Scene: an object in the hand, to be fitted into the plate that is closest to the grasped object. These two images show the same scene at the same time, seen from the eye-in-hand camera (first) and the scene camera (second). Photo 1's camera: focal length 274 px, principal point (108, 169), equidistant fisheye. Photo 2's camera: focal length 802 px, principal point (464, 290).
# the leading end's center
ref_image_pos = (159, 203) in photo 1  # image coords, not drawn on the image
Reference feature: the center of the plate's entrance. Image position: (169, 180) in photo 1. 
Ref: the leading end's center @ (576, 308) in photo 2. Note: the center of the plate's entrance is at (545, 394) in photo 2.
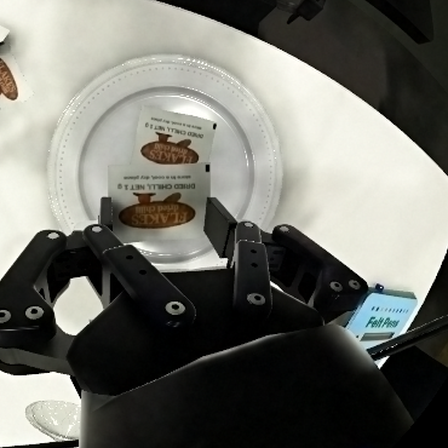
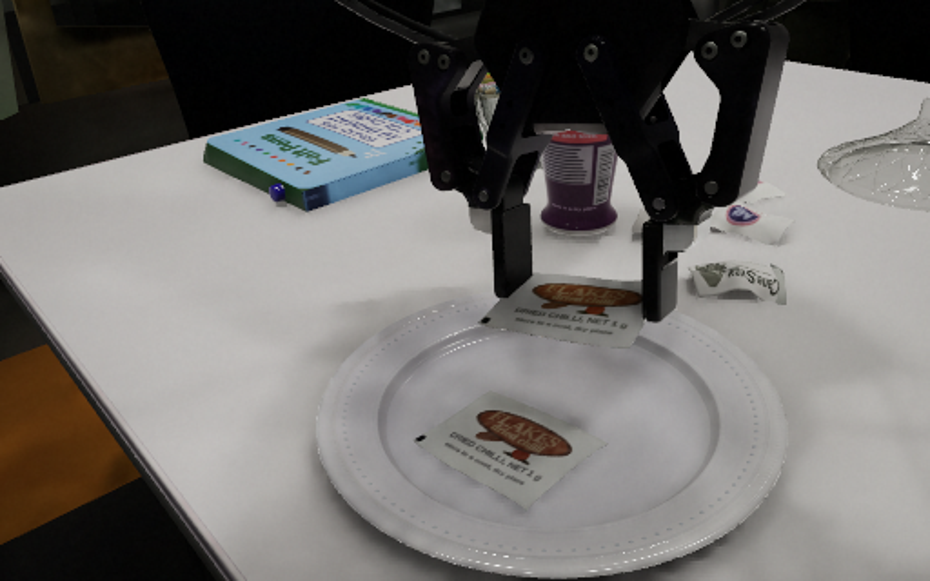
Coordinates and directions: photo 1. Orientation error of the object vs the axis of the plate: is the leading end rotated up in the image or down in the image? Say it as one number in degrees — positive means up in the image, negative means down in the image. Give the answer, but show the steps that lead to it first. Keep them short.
Leading end at (159, 203)
10 mm back along its center line: (163, 206)
If it were straight, that would be at (160, 207)
The difference has a component of 1.2 px up in the image
At about 1.7 px/mm, that's 1.2 / 1.7 = 0.7 mm
Its rear end leans asin(0.7 / 10) = 4° that way, so its leading end points down in the image
=> -4
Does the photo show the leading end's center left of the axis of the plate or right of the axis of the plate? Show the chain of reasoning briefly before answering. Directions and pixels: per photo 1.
Leading end at (159, 203), plate at (169, 180)
Gap along the axis ≈ 40.1 mm
Pushed straight in, it lands at (156, 190)
Its miss has a component of 13.3 px left
Scale that way ≈ 1.33 px/mm
Offset = 13.3 / 1.33 = 10.0 mm
=> Left
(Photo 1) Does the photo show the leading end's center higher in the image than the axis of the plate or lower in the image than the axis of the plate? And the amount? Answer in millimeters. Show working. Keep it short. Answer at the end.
Leading end at (159, 203), plate at (169, 180)
Gap along the axis ≈ 40.1 mm
Pushed straight in, it lands at (156, 190)
Its miss has a component of 10.1 px down in the image
Scale that way ≈ 1.32 px/mm
Offset = 10.1 / 1.32 = 7.7 mm
=> 7.7 mm lower
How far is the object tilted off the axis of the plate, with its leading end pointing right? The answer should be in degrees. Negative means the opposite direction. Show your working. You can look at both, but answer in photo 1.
Leading end at (159, 203)
10 mm back along its center line: (163, 206)
If it were straight, that would be at (160, 207)
The difference has a component of 2.1 px right
At about 1.74 px/mm, that's 2.1 / 1.74 = 1.2 mm
Its rear end leans asin(1.2 / 10) = 7° that way, so its leading end points left
=> -7
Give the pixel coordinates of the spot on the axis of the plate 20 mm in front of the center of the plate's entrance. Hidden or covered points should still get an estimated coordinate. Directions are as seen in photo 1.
(172, 184)
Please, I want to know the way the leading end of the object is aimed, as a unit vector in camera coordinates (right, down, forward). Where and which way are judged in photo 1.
[-0.01, -0.05, 1.00]
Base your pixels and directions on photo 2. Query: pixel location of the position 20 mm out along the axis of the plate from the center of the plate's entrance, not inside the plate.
(544, 354)
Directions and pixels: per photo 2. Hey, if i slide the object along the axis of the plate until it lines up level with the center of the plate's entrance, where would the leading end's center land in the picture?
(574, 391)
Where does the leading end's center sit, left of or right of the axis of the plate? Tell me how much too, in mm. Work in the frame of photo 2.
12.4 mm right
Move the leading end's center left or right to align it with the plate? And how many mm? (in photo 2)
12.4 mm left
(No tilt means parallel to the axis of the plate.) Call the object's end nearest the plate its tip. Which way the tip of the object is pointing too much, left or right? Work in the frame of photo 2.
It points too much to the right.
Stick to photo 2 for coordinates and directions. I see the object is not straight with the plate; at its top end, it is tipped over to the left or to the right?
It is tipped to the left.
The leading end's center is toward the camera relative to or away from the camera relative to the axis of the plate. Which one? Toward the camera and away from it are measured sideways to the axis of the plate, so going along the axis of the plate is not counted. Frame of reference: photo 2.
Away
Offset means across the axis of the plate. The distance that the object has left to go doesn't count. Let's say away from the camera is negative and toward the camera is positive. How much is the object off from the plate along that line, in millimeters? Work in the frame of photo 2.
-2.5 mm
